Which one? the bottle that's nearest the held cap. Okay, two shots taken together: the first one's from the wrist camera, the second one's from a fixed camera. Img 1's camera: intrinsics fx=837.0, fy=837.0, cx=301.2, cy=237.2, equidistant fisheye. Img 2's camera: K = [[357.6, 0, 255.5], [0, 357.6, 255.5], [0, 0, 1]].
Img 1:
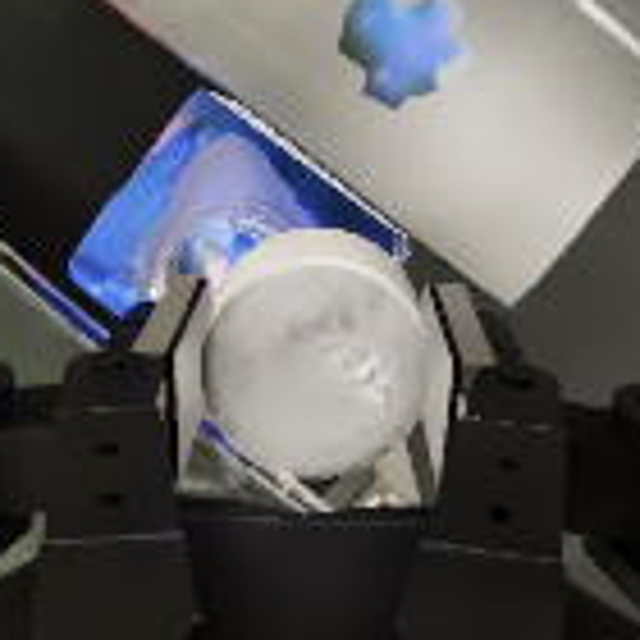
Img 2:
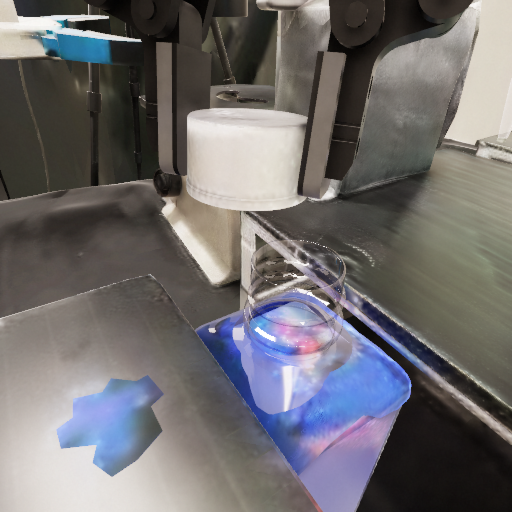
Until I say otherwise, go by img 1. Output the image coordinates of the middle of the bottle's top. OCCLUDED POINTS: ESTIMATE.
[225, 296]

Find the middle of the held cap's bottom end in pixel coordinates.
[316, 332]

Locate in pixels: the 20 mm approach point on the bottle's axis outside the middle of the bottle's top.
[213, 315]

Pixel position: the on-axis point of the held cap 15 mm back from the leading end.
[316, 358]

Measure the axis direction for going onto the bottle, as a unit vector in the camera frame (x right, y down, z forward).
[0.03, -0.12, 0.99]

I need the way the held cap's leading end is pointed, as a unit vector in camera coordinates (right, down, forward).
[0.02, -0.20, 0.98]

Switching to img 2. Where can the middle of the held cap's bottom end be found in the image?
[247, 189]

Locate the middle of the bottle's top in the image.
[297, 261]

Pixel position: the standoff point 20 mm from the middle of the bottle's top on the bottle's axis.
[303, 210]

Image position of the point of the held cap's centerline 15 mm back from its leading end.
[249, 143]

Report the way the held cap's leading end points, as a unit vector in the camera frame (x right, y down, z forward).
[-0.05, 0.88, 0.48]

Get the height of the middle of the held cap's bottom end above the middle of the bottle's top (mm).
23

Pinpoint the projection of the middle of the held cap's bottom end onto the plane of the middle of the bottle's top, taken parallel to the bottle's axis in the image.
[246, 247]

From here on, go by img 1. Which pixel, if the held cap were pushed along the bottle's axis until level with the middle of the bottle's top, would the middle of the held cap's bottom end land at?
[317, 307]

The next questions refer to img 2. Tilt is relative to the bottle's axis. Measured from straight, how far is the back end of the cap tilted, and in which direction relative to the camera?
5°, away from the camera

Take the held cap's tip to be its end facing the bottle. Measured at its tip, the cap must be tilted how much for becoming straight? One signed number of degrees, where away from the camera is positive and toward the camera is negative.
+5°

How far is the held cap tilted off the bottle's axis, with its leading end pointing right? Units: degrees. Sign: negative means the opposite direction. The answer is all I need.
-1

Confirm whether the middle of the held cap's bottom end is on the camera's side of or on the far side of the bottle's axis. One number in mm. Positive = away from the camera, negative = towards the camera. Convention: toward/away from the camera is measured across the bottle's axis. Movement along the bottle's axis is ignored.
7

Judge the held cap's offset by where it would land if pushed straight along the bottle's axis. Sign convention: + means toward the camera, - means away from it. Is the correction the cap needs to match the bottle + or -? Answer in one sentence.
The correction is +.
